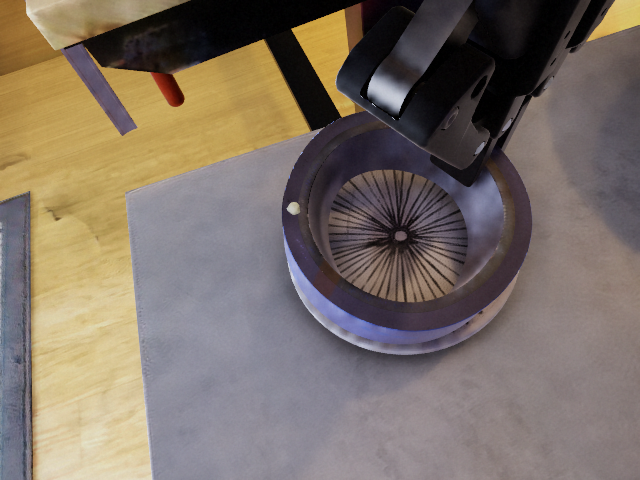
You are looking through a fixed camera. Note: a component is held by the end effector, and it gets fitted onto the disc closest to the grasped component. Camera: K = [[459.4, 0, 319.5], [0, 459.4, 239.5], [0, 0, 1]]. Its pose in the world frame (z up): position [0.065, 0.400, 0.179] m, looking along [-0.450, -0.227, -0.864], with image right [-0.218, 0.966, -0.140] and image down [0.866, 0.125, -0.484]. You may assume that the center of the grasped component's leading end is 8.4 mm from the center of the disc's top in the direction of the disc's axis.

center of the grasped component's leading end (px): (394, 230)
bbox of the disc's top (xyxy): [287, 146, 520, 350]
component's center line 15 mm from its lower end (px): (398, 215)
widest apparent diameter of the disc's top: 235 px
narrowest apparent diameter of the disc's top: 202 px
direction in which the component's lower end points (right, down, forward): [0.04, 0.37, 0.93]
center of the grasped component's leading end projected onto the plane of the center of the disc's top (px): (394, 239)
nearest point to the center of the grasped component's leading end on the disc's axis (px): (399, 226)

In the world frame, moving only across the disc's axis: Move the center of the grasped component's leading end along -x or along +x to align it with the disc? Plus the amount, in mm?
2.0 mm -x

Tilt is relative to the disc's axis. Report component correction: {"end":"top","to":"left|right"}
{"end":"top","to":"left"}

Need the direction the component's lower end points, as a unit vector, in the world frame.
[-0.10, -0.12, -0.99]

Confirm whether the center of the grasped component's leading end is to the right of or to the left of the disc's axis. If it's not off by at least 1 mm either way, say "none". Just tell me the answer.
left

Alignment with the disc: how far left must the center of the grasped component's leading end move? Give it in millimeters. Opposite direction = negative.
-2.4

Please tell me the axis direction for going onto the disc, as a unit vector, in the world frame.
[0.00, 0.00, -1.00]

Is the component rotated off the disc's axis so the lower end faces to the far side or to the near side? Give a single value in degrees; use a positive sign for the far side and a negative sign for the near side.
7

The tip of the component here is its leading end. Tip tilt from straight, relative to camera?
7° away from the camera.

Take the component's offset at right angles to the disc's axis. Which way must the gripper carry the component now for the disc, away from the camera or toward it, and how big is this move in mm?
Away from the camera, 1.7 mm.
